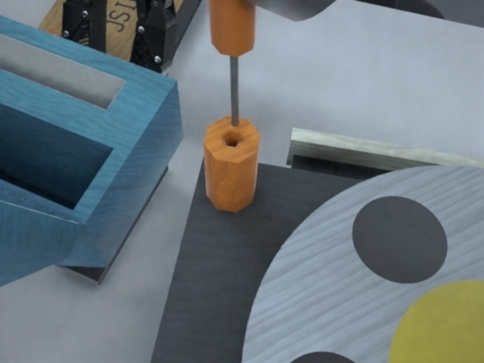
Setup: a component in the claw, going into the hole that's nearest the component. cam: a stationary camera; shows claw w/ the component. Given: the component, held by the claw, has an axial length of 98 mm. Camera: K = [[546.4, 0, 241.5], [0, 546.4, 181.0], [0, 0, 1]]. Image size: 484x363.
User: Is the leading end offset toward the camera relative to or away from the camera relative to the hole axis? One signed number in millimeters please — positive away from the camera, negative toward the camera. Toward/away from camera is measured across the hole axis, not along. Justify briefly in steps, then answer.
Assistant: Leading end at x=235, y=124, hole at x=232, y=138
Gap along the axis ≈ 1.3 mm
Pushed straight in, it lands at x=235, y=126
Its miss has a component of 11.9 px away from the camera
Scale that way ≈ 2.03 px/mm
Offset = 11.9 / 2.03 = 5.9 mm
Answer: 5.9
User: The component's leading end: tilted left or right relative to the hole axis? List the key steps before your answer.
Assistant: Leading end at x=235, y=124
50 mm back along its center line: x=233, y=37
If it were straight, that would be at x=237, y=36
The difference has a component of 4.0 px left
At about 3.04 px/mm, that's 4.0 / 3.04 = 1.3 mm
Its tail end leans asin(1.3 / 50) = 1° that way, so its leading end points right
Answer: Right
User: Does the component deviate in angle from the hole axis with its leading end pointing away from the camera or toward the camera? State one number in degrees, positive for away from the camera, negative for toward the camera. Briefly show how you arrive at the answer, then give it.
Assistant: Leading end at x=235, y=124
50 mm back along its center line: x=233, y=37
If it were straight, that would be at x=237, y=36
The difference has a component of 1.1 px toward the camera
At about 2.25 px/mm, that's 1.1 / 2.25 = 0.5 mm
Its tail end leans asin(0.5 / 50) = 1° that way, so its leading end points away from the camera
Answer: 1
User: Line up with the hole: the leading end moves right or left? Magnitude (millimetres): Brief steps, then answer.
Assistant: Leading end at x=235, y=124, hole at x=232, y=138
Gap along the axis ≈ 1.3 mm
Pushed straight in, it lands at x=235, y=126
Its miss has a component of 2.7 px right
Scale that way ≈ 2.45 px/mm
Offset = 2.7 / 2.45 = 1.1 mm
Answer: Left, 1.1 mm
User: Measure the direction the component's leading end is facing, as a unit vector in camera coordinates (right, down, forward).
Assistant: [0.00, 0.48, 0.88]
